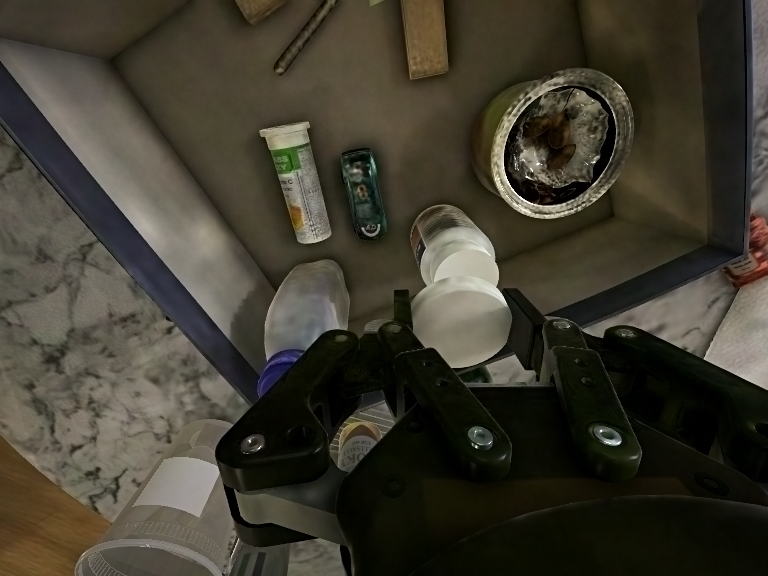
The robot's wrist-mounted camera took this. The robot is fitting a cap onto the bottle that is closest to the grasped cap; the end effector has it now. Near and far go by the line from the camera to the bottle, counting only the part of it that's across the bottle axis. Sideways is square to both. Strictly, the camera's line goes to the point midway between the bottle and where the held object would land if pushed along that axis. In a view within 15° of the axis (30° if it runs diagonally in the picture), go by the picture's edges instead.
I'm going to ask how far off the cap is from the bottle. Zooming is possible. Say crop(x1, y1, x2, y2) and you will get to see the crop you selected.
crop(320, 140, 570, 390)
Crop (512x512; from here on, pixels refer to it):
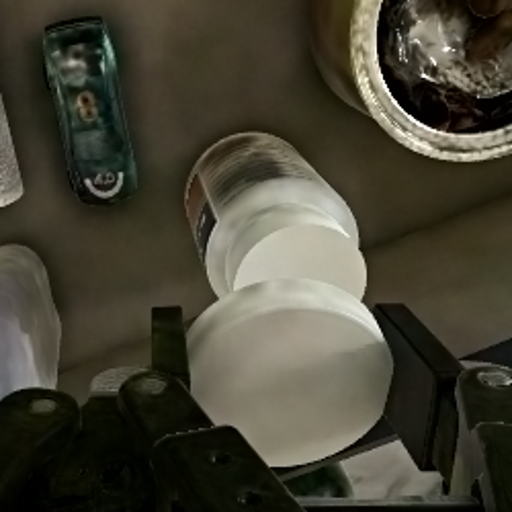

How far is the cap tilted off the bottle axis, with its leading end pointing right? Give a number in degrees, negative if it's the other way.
5

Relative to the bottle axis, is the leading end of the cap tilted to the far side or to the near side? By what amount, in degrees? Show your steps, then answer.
If it were straight, the cap would be seen about 34° from end-on
It's seen about 40° from end-on
Its back end leans 40 - 34 = 6° to the far side, so its leading end points to the near side
So: 6° to the near side

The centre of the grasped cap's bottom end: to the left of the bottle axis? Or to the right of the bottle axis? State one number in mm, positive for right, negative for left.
-13.8

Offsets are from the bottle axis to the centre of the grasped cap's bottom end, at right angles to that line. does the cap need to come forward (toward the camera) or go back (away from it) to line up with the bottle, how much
back, 15.8 mm

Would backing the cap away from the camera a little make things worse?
No
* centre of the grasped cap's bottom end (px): x=278, y=363
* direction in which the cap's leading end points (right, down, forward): [0.00, -0.56, 0.83]
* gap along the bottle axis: 56.6 mm
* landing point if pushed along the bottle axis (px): x=238, y=264
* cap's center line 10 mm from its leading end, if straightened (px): x=287, y=387
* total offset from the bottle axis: 21.0 mm
